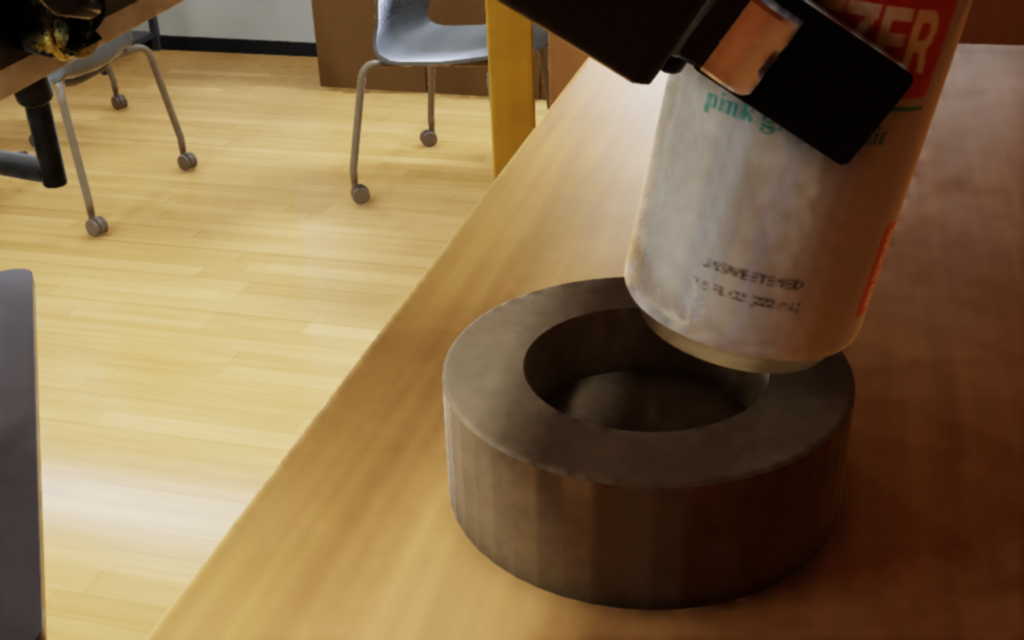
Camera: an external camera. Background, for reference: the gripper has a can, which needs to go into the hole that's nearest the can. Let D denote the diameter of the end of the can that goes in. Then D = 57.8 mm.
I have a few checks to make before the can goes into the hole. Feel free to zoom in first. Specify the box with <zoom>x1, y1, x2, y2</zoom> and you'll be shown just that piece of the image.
<zoom>404, 0, 1024, 620</zoom>
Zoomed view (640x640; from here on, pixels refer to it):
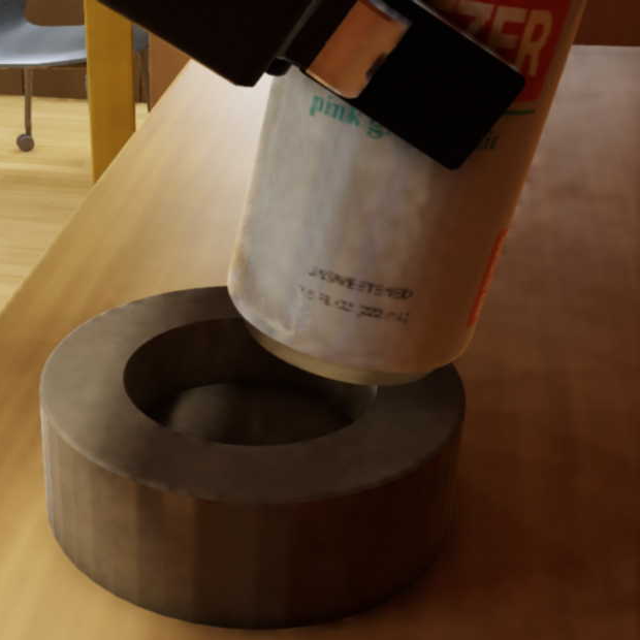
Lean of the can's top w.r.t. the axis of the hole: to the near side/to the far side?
far side
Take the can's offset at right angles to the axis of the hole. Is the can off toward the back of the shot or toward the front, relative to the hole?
Toward the back
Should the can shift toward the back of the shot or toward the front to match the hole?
Toward the front
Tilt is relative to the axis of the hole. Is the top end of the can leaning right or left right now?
Right
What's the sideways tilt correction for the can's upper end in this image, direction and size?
Left, 10°
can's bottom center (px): (338, 336)
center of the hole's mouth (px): (248, 375)
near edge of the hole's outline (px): (240, 445)
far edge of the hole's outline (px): (255, 317)
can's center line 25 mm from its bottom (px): (365, 241)
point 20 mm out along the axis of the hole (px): (251, 302)
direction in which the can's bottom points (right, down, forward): [-0.16, 0.87, 0.46]
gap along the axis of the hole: 10 mm
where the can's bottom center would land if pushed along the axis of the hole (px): (336, 372)
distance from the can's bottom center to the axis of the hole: 21 mm
